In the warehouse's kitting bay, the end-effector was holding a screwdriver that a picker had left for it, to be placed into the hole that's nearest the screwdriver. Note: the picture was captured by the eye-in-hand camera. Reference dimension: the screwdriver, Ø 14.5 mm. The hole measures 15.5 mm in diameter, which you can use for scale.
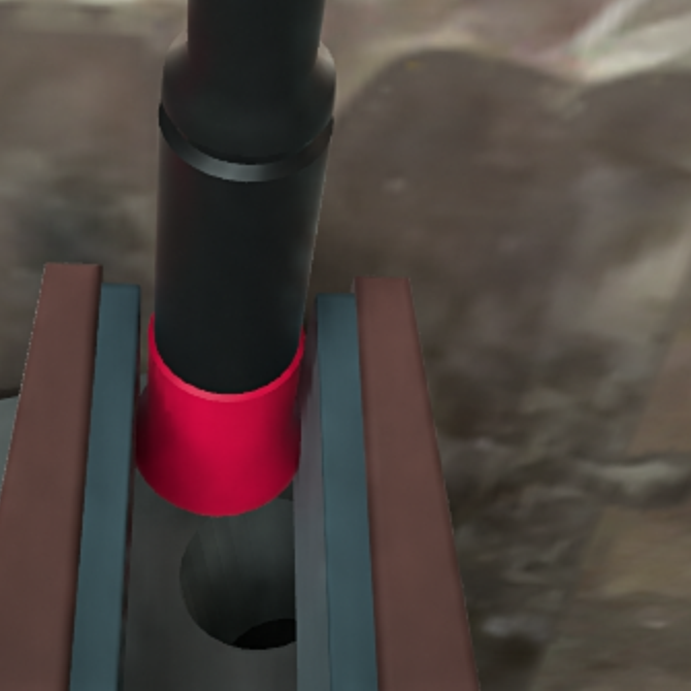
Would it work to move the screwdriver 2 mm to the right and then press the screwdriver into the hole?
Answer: Not yet. Tilt the screwdriver's rear end 9 deg to the left and 8 deg further from the camera, pivoting on its leading end. Then make that move, and slide it straight in.
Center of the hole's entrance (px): (262, 569)
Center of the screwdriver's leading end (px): (216, 441)
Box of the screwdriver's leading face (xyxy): [129, 367, 303, 523]
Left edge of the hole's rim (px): (179, 589)
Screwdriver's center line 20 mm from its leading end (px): (229, 297)
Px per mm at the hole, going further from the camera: 9.7
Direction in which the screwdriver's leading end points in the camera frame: [-0.06, 0.71, 0.70]
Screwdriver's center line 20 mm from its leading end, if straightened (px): (180, 275)
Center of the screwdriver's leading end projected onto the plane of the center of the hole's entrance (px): (245, 571)
